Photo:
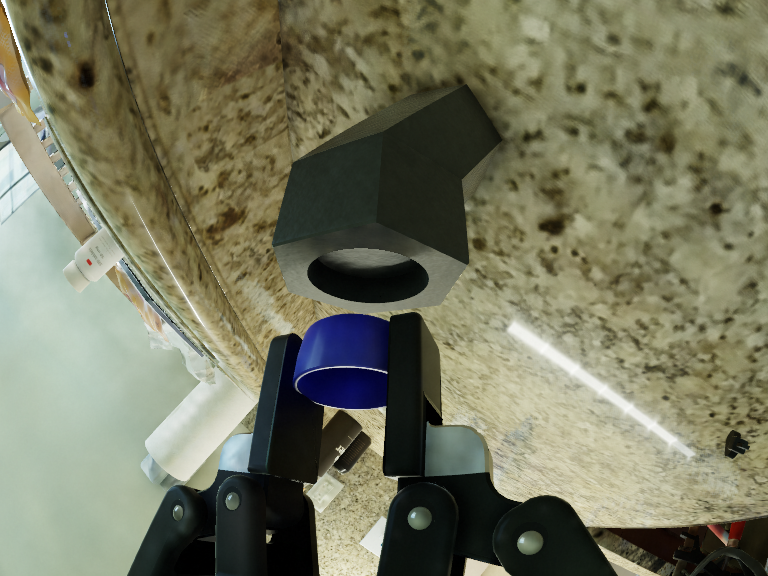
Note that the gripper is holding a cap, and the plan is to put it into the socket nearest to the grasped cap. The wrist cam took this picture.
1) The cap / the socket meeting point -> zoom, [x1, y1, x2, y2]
[240, 200, 460, 420]
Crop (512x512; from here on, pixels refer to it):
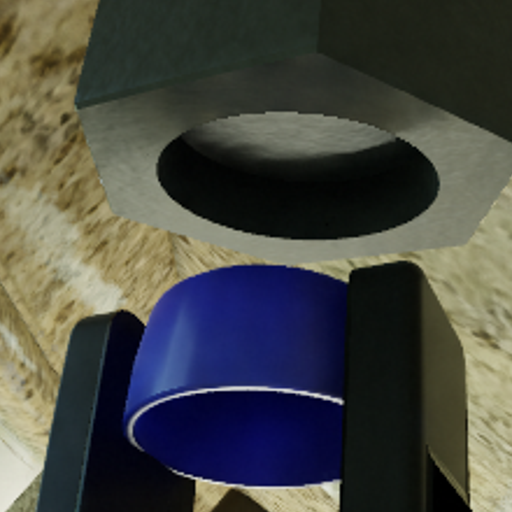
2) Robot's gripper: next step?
Swing the cap's tail end 13.9° to the far side, pivoting on its leading end. Then push it straight in.
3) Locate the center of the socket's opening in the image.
[296, 186]
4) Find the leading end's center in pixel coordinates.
[269, 325]
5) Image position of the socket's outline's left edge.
[154, 175]
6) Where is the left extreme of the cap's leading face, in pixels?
[149, 315]
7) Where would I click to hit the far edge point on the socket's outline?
[291, 239]
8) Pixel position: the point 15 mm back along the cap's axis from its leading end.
[261, 445]
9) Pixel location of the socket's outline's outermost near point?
[304, 112]
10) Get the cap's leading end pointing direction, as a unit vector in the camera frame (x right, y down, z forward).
[0.02, -0.79, 0.62]
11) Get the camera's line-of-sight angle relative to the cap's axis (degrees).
60.5°
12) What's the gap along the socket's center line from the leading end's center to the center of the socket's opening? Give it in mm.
18 mm
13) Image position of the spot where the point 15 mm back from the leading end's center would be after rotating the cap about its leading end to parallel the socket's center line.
[260, 453]
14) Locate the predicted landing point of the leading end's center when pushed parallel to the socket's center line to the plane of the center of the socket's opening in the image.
[281, 186]
